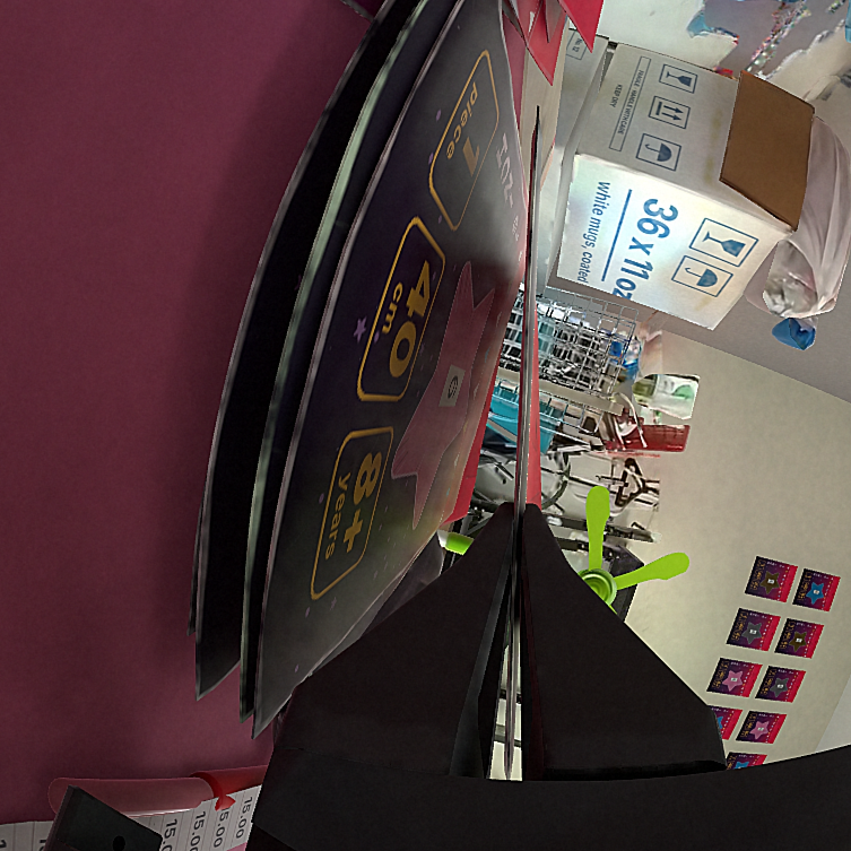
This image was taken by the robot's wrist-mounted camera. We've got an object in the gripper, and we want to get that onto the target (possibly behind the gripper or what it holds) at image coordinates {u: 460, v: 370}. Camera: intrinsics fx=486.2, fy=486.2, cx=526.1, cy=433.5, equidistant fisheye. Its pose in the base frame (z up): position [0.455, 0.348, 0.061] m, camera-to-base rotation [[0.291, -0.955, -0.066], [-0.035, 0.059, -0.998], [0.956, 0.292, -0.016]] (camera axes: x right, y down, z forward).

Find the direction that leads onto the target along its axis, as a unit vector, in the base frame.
[0.00, 0.00, -1.00]
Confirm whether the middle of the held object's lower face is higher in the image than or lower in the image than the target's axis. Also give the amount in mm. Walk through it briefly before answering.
Leading end at (522, 439), target at (460, 370)
Gap along the axis ≈ 30.9 mm
Pushed straight on, it lands at (453, 418)
Its miss has a component of 48.0 px toward the bottom of the picture
Scale that way ≈ 2.44 px/mm
Offset = 48.0 / 2.44 = 19.7 mm
Answer: 19.7 mm lower
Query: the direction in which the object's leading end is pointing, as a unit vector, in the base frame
[-0.25, 0.03, -0.97]
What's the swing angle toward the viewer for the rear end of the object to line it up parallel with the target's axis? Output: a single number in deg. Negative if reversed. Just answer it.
1
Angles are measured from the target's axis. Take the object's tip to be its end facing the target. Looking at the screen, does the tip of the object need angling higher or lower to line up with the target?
Higher
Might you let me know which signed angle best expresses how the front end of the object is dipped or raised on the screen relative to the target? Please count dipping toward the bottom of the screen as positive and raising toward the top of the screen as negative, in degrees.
+14°
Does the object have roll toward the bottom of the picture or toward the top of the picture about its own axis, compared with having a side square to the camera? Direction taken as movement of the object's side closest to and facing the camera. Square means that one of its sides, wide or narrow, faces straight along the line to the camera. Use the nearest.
Down
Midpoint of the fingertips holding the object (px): (518, 522)
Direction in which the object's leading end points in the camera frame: [-1.00, -0.05, 0.01]
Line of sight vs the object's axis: 89 degrees
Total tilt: 14 degrees
